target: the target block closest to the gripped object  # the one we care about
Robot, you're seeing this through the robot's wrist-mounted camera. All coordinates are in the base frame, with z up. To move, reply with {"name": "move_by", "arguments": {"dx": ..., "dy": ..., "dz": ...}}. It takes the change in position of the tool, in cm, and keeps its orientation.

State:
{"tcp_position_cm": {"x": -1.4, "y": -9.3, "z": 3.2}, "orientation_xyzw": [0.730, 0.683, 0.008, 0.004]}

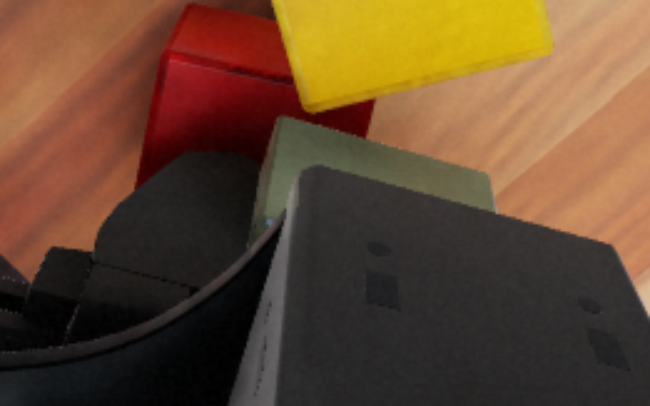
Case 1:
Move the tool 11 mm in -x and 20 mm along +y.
{"name": "move_by", "arguments": {"dx": -1.1, "dy": 2.0, "dz": 0.0}}
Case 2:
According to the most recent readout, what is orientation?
[0.730, 0.683, 0.008, 0.004]
